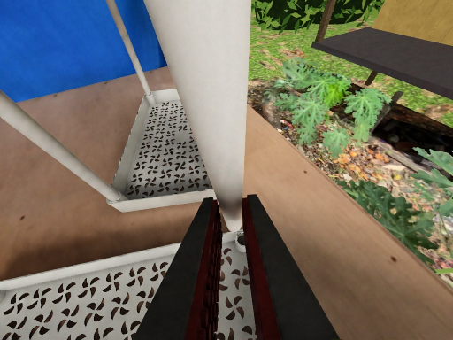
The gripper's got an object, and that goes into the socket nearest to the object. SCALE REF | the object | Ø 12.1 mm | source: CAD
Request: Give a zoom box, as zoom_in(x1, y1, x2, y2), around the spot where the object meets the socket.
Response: zoom_in(180, 180, 280, 280)
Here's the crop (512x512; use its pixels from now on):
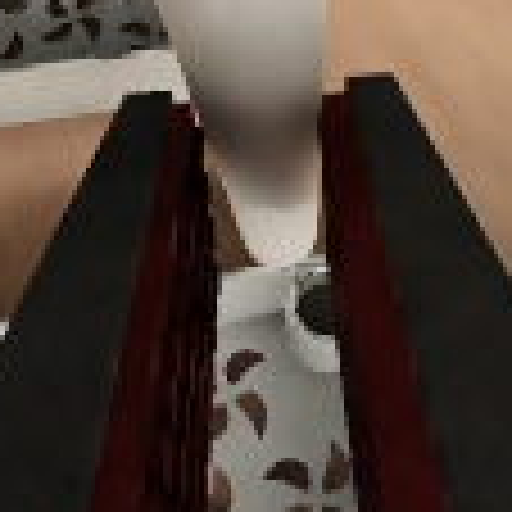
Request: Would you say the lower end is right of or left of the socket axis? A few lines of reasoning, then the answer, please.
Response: Lower end at (279, 228), socket at (326, 302)
Gap along the axis ≈ 41.6 mm
Pushed straight in, it lands at (283, 299)
Its miss has a component of 42.6 px left
Scale that way ≈ 4.98 px/mm
Offset = 42.6 / 4.98 = 8.6 mm
Answer: left
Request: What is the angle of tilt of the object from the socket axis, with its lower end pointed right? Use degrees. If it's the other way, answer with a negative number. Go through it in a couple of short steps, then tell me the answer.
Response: Lower end at (279, 228)
50 mm back along its center line: (265, 140)
If it were straight, that would be at (270, 78)
The difference has a component of 6.4 px left
At about 8.86 px/mm, that's 6.4 / 8.86 = 0.7 mm
Its upper end leans asin(0.7 / 50) = 1° that way, so its lower end points right
Answer: 1
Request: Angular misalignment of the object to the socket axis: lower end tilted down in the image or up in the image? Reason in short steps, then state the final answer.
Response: Lower end at (279, 228)
50 mm back along its center line: (265, 140)
If it were straight, that would be at (270, 78)
The difference has a component of 59.0 px down in the image
At about 8.05 px/mm, that's 59.0 / 8.05 = 7.3 mm
Its upper end leans asin(7.3 / 50) = 8° that way, so its lower end points up in the image
Answer: up
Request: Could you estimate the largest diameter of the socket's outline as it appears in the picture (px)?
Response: 65
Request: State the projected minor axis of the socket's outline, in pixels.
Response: 60
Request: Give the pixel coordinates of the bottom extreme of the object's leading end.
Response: (280, 268)
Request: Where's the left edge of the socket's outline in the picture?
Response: (295, 302)
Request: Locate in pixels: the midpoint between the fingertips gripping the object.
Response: (267, 206)
